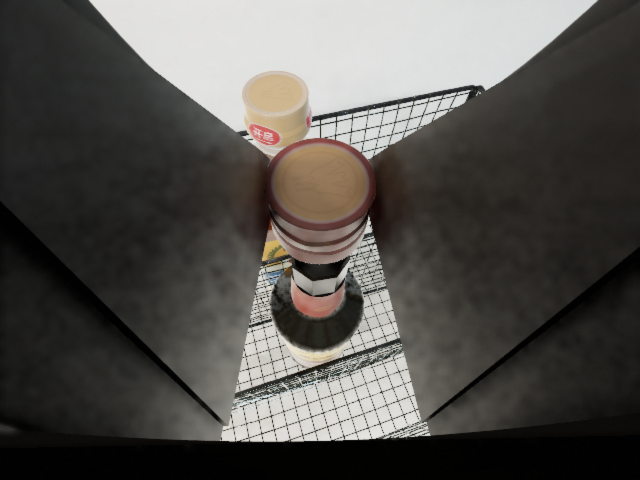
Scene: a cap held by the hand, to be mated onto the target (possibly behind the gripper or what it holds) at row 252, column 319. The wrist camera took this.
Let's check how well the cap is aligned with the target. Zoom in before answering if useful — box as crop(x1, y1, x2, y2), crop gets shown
crop(230, 170, 410, 350)
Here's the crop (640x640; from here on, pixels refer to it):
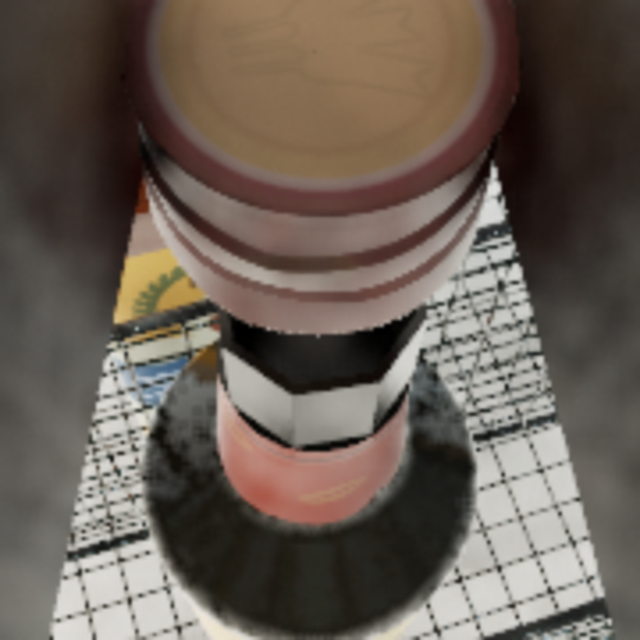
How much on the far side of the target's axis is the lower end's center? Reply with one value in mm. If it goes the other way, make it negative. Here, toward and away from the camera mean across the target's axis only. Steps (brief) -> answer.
Lower end at x=317, y=189, target at x=319, y=291
Gap along the axis ≈ 29.3 mm
Pushed straight on, it lands at x=313, y=310
Its miss has a component of 19.1 px closer to the camera
Scale that way ≈ 7.54 px/mm
Offset = 19.1 / 7.54 = 2.5 mm
=> -2.5
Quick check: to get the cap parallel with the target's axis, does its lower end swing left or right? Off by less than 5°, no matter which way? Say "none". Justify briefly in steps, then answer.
Lower end at x=317, y=189
20 mm back along its center line: x=319, y=69
If it were straight, that would be at x=321, y=67
The difference has a component of 1.6 px left
At about 12.3 px/mm, that's 1.6 / 12.3 = 0.1 mm
Its back end leans asin(0.1 / 20) = 0° that way
=> none
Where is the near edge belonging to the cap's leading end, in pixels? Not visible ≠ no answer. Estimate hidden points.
x=311, y=342
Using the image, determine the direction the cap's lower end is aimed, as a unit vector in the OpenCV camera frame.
[-0.01, 0.44, 0.90]
